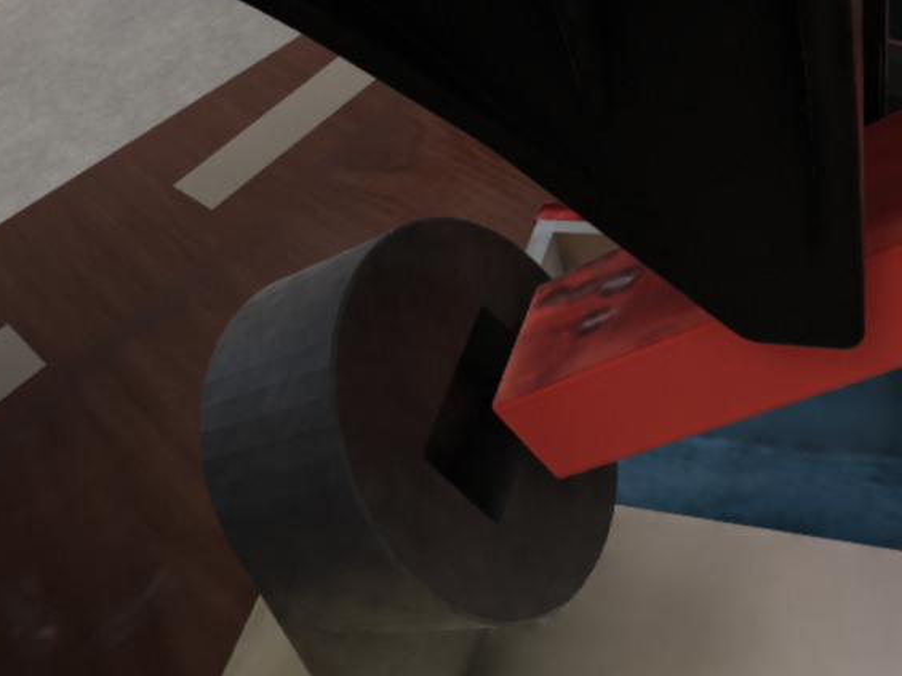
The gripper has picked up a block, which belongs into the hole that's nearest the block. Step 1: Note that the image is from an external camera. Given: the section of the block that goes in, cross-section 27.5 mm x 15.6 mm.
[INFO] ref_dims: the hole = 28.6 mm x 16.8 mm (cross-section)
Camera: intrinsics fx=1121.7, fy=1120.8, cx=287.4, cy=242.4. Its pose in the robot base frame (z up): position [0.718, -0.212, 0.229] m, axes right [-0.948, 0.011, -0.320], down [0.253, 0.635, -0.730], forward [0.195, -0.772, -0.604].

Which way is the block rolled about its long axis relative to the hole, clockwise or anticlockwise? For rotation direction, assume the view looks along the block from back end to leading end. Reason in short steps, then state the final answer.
Across its leading end, its midline runs from (510, 342) to (577, 415)
Matched to the hole, that would run from (509, 346) to (578, 411)
So it's rolled about 6° clockwise
Answer: clockwise

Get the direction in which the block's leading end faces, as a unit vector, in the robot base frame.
[0.82, -0.27, -0.50]

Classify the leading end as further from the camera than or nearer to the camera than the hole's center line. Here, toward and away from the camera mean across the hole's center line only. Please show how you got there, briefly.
Leading end at (544, 379), hole at (490, 410)
Gap along the axis ≈ 6.2 mm
Pushed straight in, it lands at (512, 387)
Its miss has a component of 27.4 px further from the camera
Scale that way ≈ 4.43 px/mm
Offset = 27.4 / 4.43 = 6.2 mm
Answer: further

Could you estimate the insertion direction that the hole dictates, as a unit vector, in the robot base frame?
[0.79, -0.39, -0.46]

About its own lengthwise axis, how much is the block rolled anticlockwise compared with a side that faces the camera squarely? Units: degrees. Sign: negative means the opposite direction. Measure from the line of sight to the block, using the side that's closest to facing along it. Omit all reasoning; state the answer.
32

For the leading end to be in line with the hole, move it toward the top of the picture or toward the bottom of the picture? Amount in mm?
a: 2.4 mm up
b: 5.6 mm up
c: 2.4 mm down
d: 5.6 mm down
c

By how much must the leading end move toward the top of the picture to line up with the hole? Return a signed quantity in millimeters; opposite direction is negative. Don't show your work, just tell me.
-2.4

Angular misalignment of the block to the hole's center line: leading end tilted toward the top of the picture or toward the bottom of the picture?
down

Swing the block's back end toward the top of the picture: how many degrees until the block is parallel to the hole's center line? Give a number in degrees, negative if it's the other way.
-6

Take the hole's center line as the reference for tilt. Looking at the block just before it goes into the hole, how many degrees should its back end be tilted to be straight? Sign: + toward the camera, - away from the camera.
+3°

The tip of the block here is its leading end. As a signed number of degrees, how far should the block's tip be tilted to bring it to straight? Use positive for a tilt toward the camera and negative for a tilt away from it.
-3°

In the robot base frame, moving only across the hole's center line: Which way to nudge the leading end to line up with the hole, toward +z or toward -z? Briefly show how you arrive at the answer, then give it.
Move toward the bottom of the picture ≈ 2.4 mm, along [-0.02, 0.75, -0.67]
Move further from the camera ≈ -6.2 mm, along [-0.61, -0.54, -0.58]
z: 2.4 × -0.67 + -6.2 × -0.58 = 2.0 mm
Answer: +z

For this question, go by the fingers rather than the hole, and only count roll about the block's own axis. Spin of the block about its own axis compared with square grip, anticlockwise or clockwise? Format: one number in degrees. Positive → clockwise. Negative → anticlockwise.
-6

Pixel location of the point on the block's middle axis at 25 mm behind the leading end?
(693, 318)

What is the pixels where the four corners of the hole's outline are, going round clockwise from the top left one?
(482, 302), (550, 371), (498, 527), (420, 455)

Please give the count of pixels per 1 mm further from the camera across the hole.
4.5

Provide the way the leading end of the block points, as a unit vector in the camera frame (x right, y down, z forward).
[-0.62, 0.40, 0.67]

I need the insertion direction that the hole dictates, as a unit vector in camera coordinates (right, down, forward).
[-0.61, 0.29, 0.74]

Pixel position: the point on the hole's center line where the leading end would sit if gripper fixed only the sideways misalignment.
(522, 402)
